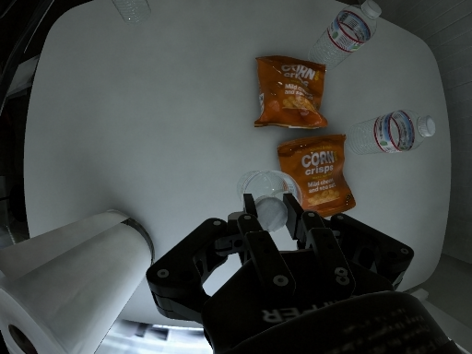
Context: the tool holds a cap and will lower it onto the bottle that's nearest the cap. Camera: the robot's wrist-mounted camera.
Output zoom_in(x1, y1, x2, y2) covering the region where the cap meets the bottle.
zoom_in(210, 120, 340, 250)
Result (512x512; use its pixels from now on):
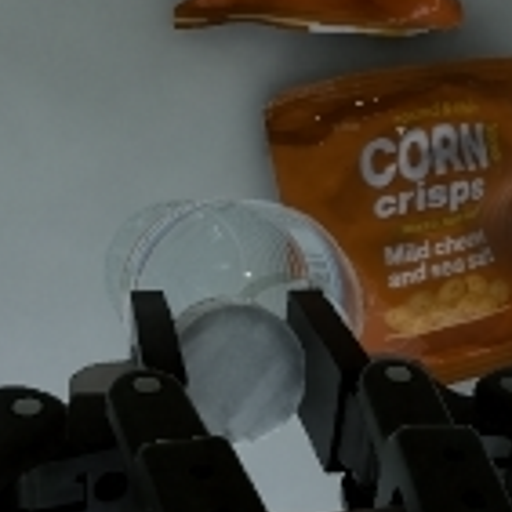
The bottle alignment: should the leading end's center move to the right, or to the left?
Right
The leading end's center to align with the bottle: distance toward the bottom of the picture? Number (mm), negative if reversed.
-1
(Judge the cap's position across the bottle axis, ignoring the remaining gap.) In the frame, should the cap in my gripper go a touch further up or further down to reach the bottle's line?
up
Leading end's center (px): [224, 363]
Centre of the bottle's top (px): [285, 334]
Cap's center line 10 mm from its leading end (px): [233, 372]
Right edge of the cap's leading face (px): [291, 361]
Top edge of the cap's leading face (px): [225, 295]
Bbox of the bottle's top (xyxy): [225, 272, 343, 394]
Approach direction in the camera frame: [-0.07, -0.03, 1.00]
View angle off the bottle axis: 19°
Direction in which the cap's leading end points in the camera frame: [-0.03, -0.02, 1.00]
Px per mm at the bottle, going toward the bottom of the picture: 4.1
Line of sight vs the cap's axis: 15°
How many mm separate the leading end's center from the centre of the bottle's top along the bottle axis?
Unclear at this size: about 17 to 38 mm. A closer look would help.
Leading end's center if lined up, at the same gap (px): [319, 353]
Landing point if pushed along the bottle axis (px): [201, 342]
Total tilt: 3°
